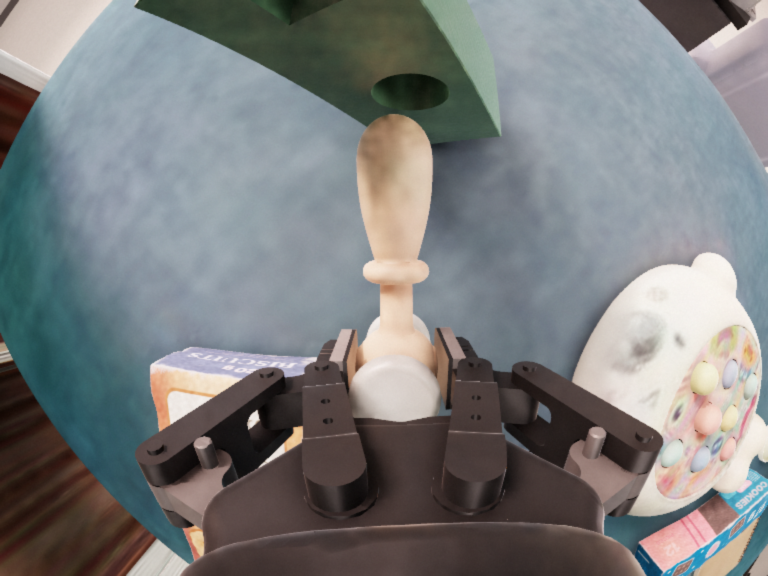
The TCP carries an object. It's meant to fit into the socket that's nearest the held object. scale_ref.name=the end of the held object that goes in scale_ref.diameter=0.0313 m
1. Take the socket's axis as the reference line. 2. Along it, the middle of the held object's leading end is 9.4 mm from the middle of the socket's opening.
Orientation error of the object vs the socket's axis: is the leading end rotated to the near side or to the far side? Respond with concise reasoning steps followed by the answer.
If it were straight, the object would be seen about 64° from end-on
It's seen about 72° from end-on
Its rear end leans 72 - 64 = 8° to the far side, so its leading end points to the near side
Answer: near side

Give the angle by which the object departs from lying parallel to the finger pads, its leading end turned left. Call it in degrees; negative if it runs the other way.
-1

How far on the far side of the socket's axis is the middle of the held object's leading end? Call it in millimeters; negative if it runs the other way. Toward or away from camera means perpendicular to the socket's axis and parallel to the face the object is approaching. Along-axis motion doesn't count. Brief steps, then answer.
Leading end at [393, 115], socket at [410, 93]
Gap along the axis ≈ 9.4 mm
Pushed straight in, it lands at [393, 96]
Its miss has a component of 3.2 px to the far side
Scale that way ≈ 1.1 px/mm
Offset = 3.2 / 1.1 = 2.9 mm
Answer: 2.9

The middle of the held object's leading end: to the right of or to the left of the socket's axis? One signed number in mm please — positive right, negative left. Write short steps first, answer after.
Leading end at [393, 115], socket at [410, 93]
Gap along the axis ≈ 9.4 mm
Pushed straight in, it lands at [393, 96]
Its miss has a component of 16.8 px left
Scale that way ≈ 2.37 px/mm
Offset = 16.8 / 2.37 = 7.1 mm
Answer: -7.1

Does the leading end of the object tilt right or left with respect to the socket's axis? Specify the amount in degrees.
1° left

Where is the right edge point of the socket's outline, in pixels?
[449, 95]

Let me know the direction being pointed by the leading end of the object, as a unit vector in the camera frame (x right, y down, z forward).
[-0.01, -0.98, -0.19]
